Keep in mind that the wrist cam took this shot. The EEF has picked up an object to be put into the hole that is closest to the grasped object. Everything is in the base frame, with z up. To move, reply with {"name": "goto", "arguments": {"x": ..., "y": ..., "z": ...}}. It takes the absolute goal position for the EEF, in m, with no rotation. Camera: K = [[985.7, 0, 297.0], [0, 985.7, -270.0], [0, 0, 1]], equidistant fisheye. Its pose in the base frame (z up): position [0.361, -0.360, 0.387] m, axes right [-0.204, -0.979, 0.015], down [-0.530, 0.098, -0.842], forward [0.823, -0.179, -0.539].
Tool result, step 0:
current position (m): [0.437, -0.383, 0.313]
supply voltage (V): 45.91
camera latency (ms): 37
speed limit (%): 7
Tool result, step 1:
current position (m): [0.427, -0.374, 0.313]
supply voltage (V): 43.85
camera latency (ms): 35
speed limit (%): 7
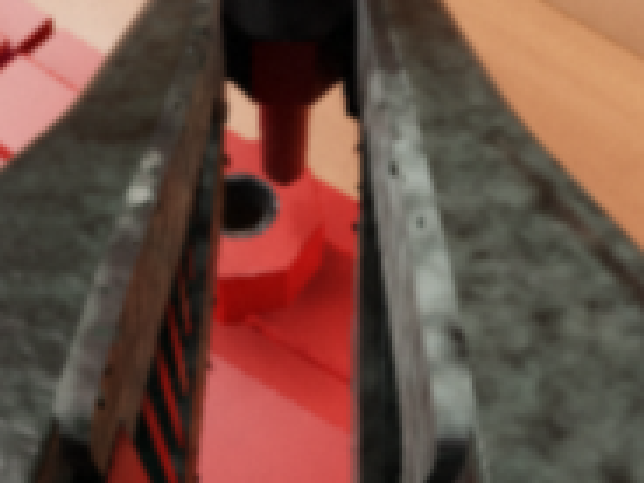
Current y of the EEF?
-0.374 m

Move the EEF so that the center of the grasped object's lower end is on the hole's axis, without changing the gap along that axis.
{"name": "goto", "arguments": {"x": 0.426, "y": -0.368, "z": 0.313}}

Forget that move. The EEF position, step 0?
[0.437, -0.383, 0.313]
